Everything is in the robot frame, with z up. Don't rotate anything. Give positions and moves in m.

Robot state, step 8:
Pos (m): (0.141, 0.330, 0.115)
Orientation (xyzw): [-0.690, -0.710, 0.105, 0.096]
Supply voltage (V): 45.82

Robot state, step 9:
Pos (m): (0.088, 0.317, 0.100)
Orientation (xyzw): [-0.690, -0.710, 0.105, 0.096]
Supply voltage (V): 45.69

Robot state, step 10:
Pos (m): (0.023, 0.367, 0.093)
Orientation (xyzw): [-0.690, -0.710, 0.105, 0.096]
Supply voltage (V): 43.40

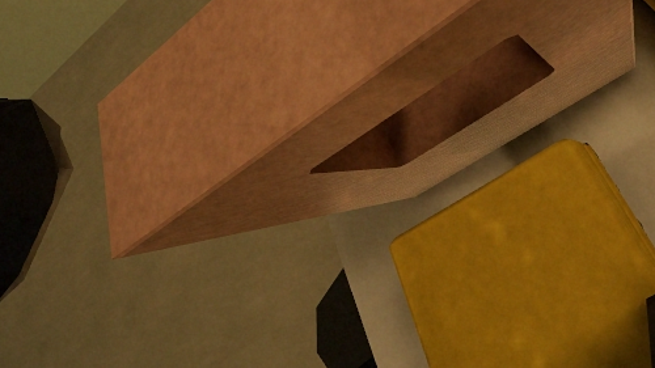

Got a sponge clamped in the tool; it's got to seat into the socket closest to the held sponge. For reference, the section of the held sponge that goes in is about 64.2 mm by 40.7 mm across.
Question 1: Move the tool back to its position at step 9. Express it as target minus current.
(0.065, -0.050, 0.007)
